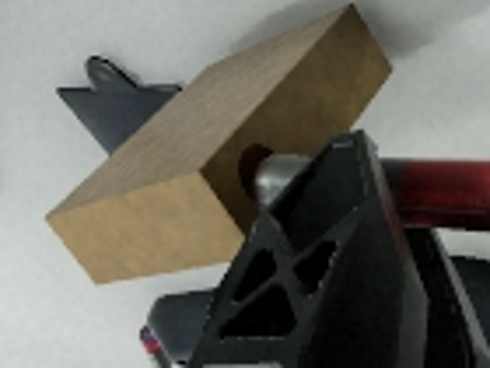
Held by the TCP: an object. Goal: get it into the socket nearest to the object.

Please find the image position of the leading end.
[268, 185]
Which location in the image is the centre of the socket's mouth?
[261, 173]
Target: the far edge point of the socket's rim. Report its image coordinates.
[281, 168]
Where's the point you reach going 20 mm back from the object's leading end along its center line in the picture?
[366, 190]
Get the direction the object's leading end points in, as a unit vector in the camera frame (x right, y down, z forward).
[-0.79, 0.06, 0.61]
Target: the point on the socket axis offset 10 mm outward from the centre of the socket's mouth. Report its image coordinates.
[300, 162]
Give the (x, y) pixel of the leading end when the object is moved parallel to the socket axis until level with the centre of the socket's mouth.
[252, 189]
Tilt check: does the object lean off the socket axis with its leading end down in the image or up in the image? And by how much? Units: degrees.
13° up
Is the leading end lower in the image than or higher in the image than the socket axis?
lower
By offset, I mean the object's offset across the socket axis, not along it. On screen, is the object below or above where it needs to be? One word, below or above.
below
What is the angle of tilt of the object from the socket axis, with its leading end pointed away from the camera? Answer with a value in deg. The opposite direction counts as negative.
-4
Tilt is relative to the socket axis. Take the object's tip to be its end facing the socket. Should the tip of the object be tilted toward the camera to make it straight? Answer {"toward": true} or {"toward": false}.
{"toward": false}
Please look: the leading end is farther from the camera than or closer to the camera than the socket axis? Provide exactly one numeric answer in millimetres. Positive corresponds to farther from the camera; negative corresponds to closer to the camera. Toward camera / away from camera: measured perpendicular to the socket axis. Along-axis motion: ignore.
-3
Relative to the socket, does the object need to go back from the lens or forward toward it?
Back from the lens, 3 mm.
